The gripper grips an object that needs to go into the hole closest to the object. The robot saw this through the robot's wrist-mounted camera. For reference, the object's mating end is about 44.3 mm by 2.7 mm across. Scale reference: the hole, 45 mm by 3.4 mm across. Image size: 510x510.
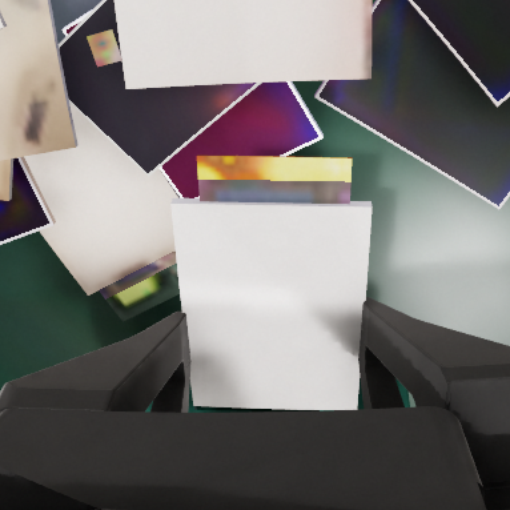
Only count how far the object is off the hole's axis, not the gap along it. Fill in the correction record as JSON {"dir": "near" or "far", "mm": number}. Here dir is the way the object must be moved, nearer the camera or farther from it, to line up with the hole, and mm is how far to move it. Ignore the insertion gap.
{"dir": "far", "mm": 2.7}
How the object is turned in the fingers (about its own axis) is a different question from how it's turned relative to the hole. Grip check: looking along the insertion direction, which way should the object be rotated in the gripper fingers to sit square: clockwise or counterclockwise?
Counterclockwise
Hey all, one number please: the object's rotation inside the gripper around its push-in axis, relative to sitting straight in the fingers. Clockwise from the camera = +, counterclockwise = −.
4°
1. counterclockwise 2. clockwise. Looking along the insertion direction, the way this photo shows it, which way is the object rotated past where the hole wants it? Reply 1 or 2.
2
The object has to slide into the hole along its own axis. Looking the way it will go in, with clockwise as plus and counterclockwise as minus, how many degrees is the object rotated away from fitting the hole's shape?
+2°
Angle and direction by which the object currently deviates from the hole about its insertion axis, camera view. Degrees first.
2° clockwise
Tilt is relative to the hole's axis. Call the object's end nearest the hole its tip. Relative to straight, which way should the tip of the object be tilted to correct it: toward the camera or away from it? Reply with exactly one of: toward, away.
away
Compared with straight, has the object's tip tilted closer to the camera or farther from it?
Closer to the camera.
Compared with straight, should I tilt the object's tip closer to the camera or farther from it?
Farther from the camera.
